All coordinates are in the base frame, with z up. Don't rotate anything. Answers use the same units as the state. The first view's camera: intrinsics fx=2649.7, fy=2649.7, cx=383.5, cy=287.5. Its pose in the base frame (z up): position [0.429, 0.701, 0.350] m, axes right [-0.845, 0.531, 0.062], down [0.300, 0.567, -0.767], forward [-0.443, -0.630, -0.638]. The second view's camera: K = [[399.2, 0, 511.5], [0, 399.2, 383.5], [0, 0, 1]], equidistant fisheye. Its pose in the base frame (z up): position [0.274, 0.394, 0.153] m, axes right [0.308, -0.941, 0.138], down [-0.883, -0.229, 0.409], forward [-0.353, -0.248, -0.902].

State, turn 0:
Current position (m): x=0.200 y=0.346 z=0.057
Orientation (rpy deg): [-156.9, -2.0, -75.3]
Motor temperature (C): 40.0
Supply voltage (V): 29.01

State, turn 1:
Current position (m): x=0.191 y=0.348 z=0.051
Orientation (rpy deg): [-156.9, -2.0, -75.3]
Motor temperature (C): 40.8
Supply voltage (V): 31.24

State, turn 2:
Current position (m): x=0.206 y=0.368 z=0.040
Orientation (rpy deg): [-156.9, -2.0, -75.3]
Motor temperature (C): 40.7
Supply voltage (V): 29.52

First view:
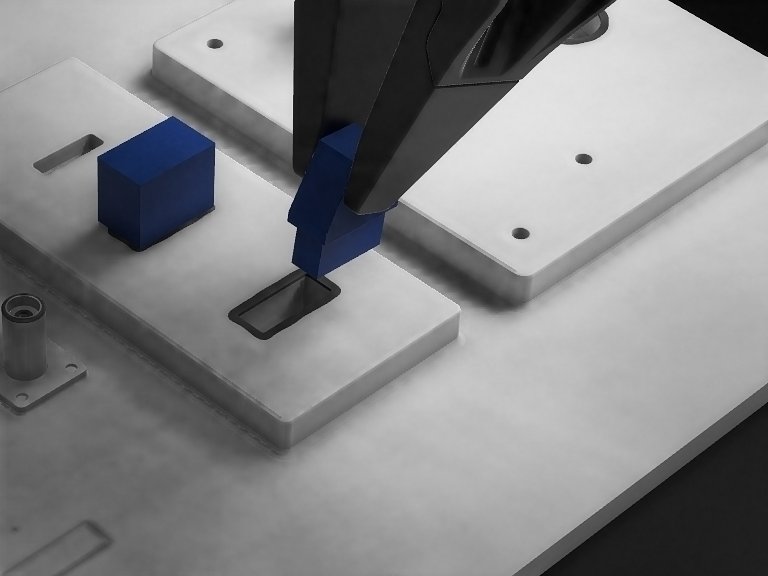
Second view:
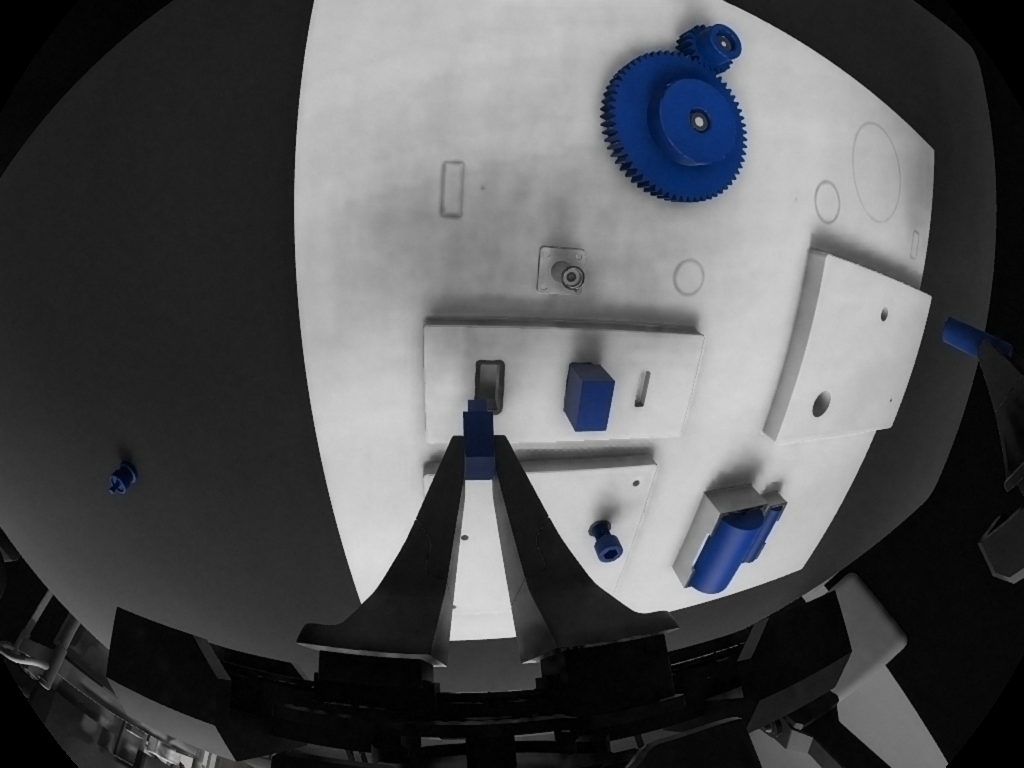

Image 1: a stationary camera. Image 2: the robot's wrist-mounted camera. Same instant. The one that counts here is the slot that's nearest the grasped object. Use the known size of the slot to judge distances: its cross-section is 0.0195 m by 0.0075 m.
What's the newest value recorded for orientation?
[-156.9, -2.0, -75.3]
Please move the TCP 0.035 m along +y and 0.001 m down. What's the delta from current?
x=0.000 y=0.035 z=-0.001
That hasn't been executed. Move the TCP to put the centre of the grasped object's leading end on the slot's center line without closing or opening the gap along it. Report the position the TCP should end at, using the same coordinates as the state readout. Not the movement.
x=0.215 y=0.365 z=0.040
